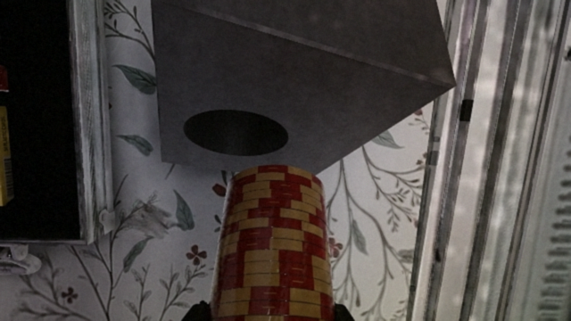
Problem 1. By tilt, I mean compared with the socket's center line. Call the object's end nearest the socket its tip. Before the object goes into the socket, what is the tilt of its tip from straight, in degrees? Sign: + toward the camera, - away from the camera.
-16°
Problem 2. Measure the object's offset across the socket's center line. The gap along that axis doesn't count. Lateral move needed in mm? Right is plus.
-18 mm
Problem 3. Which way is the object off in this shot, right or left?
It's off to the right.
